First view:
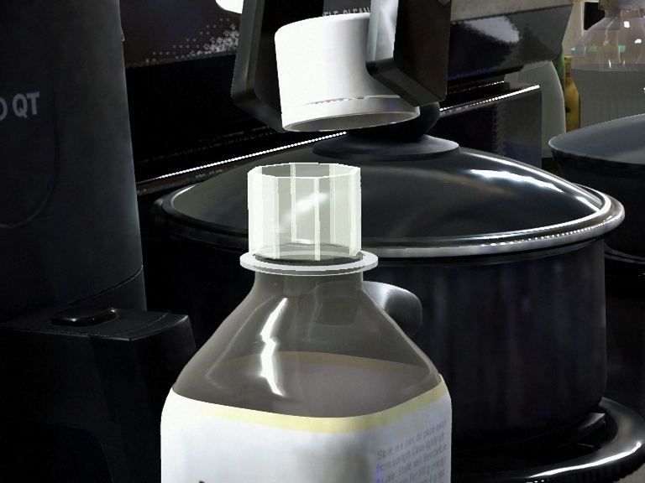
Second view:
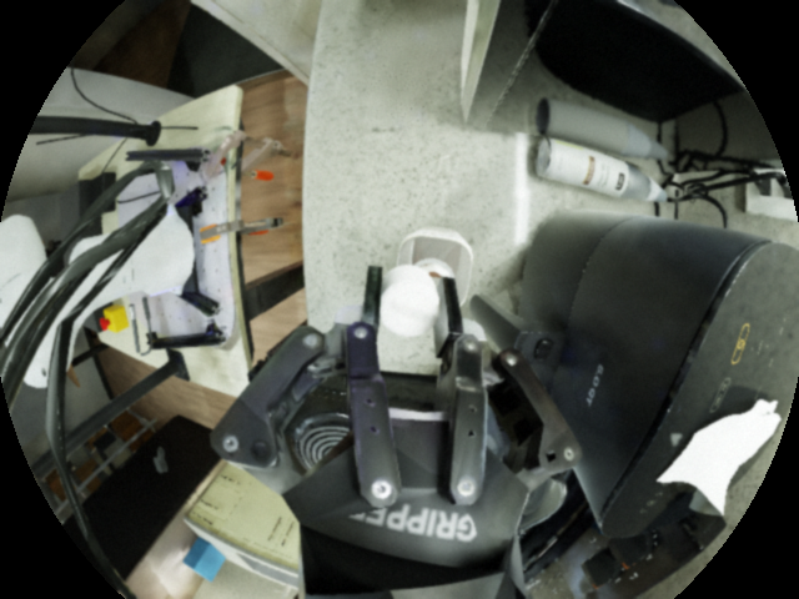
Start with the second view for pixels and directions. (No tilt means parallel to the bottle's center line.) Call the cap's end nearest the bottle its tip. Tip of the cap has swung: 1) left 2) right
1

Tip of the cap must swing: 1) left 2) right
2

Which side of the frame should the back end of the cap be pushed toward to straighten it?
Left

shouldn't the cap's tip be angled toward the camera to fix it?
no

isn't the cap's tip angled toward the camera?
yes

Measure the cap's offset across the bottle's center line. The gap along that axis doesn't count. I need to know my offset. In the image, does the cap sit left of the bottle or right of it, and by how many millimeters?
Left of it, 13.1 mm
